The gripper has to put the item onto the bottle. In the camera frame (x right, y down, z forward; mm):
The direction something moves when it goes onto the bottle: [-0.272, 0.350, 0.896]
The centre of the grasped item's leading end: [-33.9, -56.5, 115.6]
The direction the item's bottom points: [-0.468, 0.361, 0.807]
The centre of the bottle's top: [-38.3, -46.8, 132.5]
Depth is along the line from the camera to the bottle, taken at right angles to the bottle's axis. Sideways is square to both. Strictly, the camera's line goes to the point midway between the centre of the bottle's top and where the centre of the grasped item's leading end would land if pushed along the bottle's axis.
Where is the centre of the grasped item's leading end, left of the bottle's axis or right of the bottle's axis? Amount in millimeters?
Left, 1 mm

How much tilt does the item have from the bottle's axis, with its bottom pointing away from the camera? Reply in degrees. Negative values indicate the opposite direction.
-1

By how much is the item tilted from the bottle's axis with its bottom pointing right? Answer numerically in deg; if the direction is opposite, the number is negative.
-12

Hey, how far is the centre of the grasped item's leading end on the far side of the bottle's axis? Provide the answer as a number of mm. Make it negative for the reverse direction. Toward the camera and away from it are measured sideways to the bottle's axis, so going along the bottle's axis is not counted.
3
